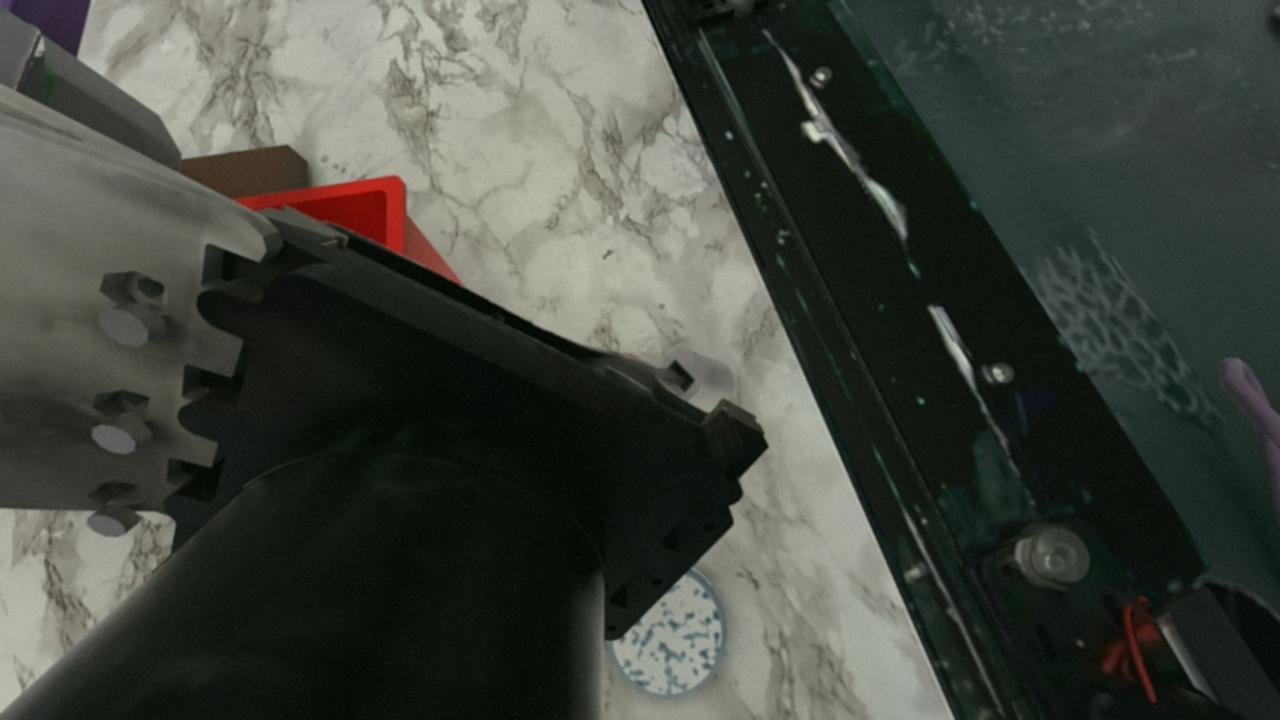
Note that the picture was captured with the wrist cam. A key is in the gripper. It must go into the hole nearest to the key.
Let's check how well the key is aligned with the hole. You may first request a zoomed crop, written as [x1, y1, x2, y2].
[620, 320, 720, 420]
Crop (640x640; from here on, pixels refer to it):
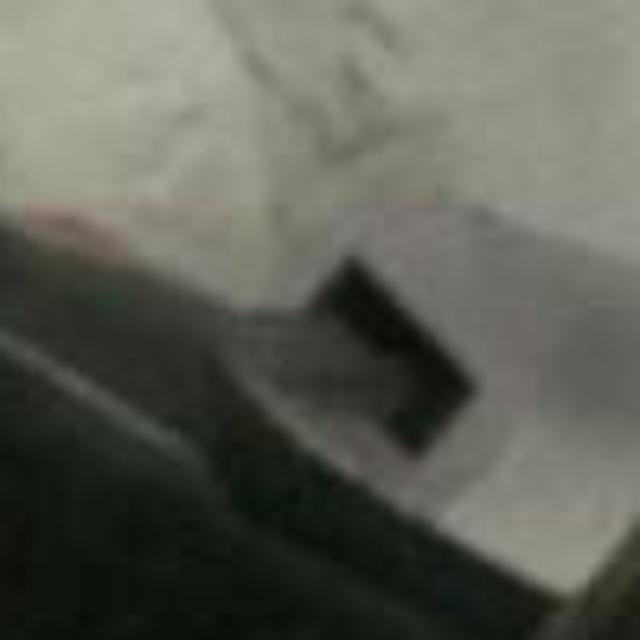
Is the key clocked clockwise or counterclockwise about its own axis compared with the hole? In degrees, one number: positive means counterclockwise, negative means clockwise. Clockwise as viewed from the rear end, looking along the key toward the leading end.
1
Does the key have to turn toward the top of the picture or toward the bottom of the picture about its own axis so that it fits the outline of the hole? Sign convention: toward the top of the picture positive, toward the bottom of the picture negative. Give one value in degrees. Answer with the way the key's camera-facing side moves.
-1
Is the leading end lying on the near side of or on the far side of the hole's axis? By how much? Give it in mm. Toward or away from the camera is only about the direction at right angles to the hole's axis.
far side, 0.2 mm
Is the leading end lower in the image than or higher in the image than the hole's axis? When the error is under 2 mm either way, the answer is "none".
none
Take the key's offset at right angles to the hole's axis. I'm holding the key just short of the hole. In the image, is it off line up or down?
down
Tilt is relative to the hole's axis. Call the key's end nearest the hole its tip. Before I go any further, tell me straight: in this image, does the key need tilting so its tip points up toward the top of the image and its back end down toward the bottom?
No
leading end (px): (368, 362)
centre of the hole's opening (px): (383, 355)
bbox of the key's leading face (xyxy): [323, 315, 415, 411]
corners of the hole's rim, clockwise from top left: (357, 264), (467, 381), (409, 449), (302, 331)
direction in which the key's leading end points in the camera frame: [0.59, 0.03, 0.81]
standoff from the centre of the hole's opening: 1.5 mm
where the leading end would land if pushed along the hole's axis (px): (378, 365)
